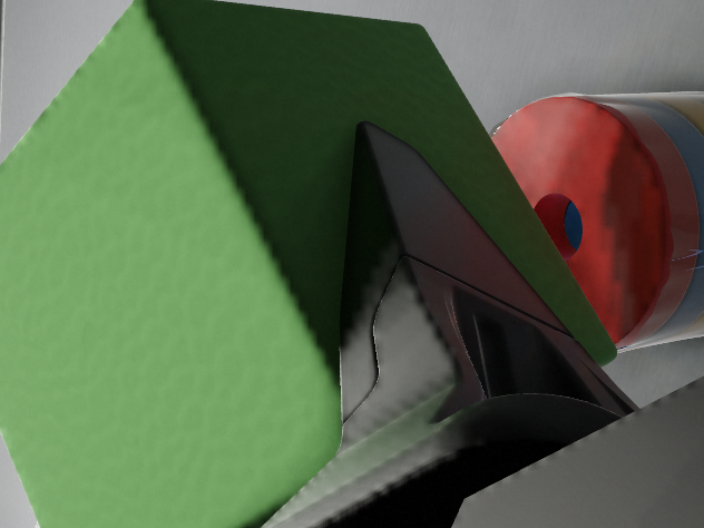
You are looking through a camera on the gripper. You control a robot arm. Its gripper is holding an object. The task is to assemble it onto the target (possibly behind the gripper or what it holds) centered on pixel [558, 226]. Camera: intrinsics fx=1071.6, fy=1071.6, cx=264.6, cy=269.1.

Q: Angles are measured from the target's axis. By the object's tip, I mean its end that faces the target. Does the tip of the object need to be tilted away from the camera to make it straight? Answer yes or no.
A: no

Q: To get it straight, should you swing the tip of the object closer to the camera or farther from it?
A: closer

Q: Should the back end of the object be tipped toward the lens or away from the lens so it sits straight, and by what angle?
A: Away from the lens, 17°

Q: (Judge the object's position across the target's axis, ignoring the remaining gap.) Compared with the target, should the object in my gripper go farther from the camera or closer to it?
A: It should go closer to the camera.

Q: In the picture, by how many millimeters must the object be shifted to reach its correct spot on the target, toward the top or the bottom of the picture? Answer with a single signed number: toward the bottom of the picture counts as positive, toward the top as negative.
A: -5 mm
